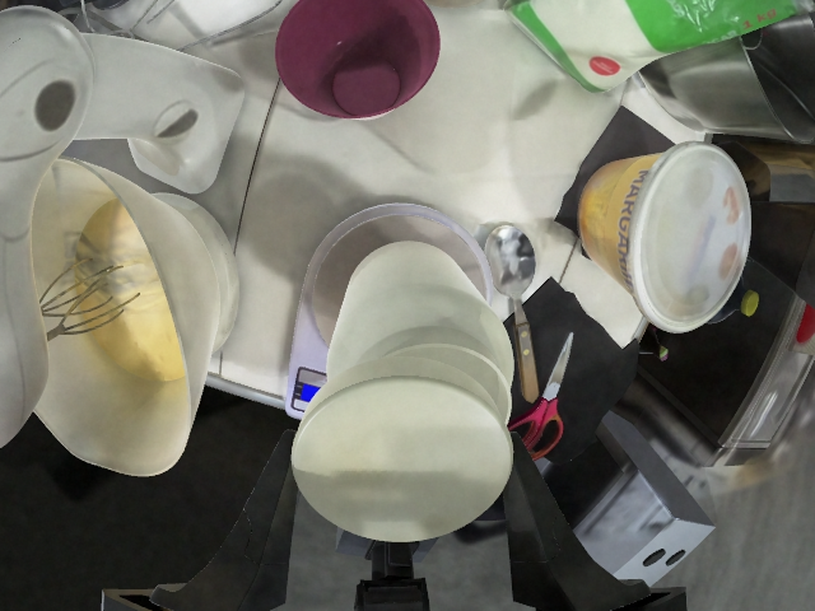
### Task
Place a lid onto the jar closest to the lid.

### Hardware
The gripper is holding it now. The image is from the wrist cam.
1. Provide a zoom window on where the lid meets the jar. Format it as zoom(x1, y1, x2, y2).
zoom(160, 170, 580, 590)
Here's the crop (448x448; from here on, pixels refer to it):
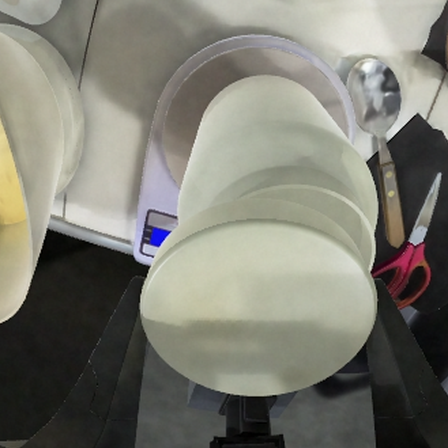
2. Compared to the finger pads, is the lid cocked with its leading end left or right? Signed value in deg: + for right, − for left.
0
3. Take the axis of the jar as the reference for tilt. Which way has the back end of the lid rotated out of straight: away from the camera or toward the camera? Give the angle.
Toward the camera, 5°
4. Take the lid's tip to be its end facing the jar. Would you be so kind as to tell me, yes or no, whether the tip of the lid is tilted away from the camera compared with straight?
Yes
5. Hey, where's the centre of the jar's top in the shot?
x=288, y=265
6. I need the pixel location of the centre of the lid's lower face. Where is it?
x=258, y=298
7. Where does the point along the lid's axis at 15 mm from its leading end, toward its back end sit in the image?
x=259, y=326
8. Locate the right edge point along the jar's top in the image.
x=376, y=250
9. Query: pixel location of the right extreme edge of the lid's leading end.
x=366, y=282
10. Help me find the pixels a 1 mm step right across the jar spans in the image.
2.5
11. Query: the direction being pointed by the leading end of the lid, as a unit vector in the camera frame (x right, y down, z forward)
[-0.04, -0.26, 0.96]
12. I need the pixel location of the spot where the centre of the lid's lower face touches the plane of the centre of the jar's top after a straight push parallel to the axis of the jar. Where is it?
x=255, y=267
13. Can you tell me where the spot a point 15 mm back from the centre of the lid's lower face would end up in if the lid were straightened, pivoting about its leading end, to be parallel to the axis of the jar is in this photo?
x=260, y=329
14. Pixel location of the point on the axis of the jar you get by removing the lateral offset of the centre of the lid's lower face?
x=294, y=296
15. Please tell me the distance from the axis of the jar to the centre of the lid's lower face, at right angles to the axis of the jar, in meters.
0.013 m
